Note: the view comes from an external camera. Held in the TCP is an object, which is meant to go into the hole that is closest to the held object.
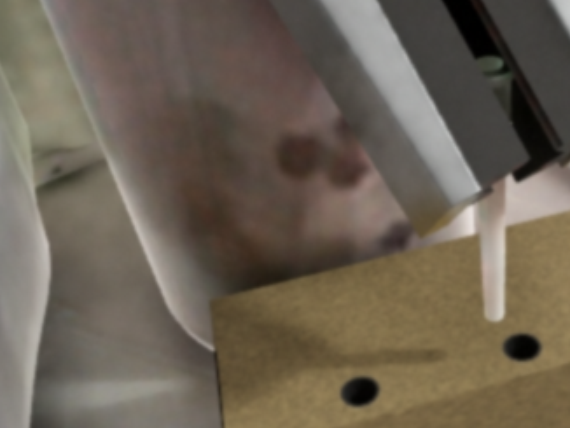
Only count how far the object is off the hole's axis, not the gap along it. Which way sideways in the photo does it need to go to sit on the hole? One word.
right
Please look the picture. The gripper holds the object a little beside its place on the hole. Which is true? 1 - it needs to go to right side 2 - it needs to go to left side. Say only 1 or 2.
1
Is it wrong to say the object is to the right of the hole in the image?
Yes
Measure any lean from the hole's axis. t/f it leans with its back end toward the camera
true
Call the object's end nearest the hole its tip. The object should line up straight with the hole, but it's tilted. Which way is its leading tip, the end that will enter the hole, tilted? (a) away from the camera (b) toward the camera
a
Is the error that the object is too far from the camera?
No
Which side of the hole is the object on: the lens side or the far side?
the lens side
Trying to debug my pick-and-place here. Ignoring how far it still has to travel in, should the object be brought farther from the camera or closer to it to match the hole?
Farther
